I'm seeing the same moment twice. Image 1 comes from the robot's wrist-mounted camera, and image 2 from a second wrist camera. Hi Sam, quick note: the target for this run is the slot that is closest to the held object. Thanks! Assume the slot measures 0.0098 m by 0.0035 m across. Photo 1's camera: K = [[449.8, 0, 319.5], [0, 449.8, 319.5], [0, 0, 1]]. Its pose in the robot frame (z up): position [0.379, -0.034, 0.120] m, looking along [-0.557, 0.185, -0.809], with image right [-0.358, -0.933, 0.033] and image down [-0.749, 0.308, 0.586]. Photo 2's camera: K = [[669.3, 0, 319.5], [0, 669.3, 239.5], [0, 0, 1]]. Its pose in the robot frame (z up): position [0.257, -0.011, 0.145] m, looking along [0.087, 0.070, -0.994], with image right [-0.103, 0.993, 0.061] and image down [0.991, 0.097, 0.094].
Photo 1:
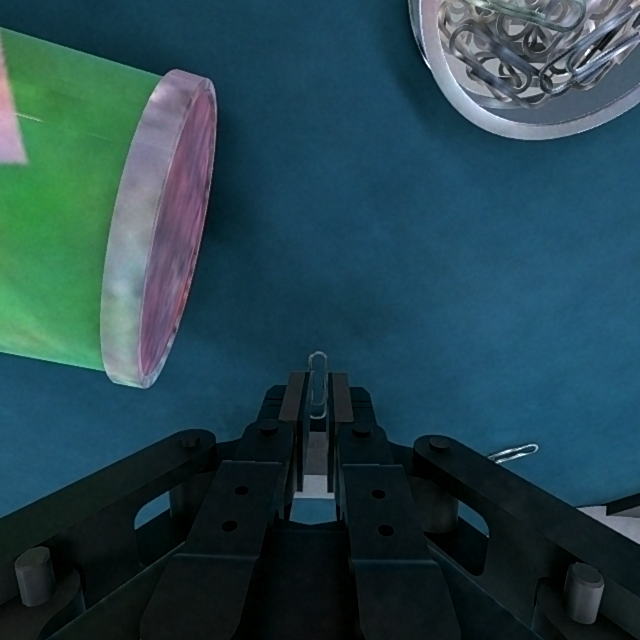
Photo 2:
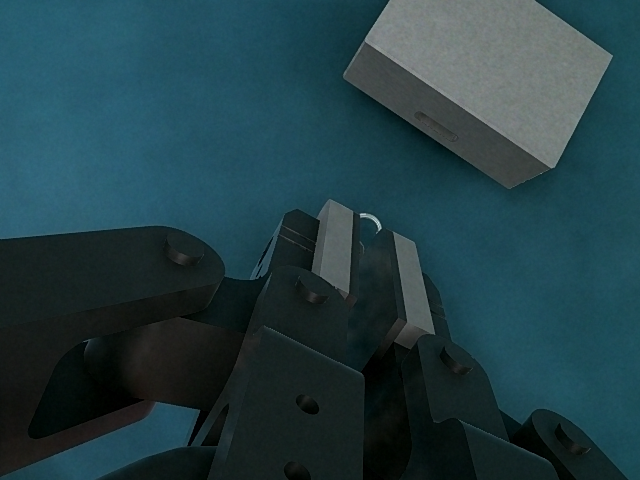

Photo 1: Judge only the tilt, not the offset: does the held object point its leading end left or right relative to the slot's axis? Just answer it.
right
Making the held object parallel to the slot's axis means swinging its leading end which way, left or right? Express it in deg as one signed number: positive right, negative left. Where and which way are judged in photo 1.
-8
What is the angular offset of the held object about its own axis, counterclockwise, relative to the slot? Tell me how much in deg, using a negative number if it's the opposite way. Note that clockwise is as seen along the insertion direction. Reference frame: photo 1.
-5
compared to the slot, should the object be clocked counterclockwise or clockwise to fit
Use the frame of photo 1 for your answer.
counterclockwise
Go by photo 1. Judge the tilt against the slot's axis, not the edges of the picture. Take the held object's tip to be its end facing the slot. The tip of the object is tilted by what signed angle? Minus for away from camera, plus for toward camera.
+26°
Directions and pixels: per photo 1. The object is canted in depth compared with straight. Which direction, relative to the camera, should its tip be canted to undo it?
Away from the camera
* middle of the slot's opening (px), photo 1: (304, 443)
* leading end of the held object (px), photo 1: (316, 418)
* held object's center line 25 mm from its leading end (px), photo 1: (319, 359)
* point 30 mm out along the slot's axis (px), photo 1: (312, 411)
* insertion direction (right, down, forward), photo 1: [-0.11, 0.60, 0.79]
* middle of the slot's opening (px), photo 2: (436, 126)
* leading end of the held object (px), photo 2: (373, 215)
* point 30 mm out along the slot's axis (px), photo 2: (368, 242)
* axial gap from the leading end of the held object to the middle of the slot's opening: 24.6 mm
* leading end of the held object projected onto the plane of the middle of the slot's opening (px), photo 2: (429, 121)
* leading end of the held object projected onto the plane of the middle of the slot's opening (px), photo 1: (309, 444)
